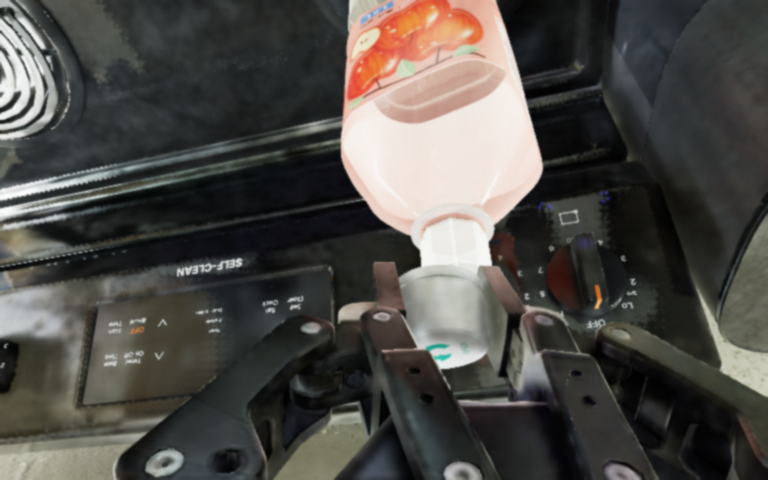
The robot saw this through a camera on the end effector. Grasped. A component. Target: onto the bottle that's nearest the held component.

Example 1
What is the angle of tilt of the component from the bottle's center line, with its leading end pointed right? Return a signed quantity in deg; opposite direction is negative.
-0.6
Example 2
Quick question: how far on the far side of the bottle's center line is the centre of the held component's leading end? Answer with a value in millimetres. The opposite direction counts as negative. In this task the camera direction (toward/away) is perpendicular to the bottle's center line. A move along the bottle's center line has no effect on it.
-9.6
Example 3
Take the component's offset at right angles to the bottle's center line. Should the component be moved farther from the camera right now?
Yes
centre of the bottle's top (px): (457, 280)
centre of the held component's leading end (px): (436, 289)
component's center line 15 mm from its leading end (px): (440, 328)
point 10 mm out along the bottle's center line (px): (460, 303)
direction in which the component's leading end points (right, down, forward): [-0.02, -0.79, 0.61]
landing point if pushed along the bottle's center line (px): (434, 267)
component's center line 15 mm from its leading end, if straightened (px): (440, 328)
